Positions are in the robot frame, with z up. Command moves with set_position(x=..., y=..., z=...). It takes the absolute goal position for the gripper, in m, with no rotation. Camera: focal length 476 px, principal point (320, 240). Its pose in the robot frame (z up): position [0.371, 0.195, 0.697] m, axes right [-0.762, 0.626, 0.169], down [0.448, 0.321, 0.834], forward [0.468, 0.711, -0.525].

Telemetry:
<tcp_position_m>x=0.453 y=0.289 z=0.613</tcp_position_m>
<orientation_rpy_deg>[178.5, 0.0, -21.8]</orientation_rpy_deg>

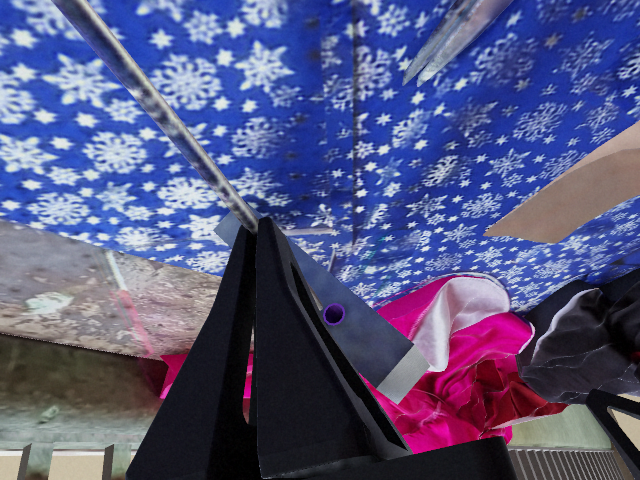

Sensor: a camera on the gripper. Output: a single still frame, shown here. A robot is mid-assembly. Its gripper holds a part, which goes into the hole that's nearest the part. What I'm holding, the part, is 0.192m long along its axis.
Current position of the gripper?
x=0.453 y=0.289 z=0.613
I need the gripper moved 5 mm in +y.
set_position(x=0.453, y=0.294, z=0.613)
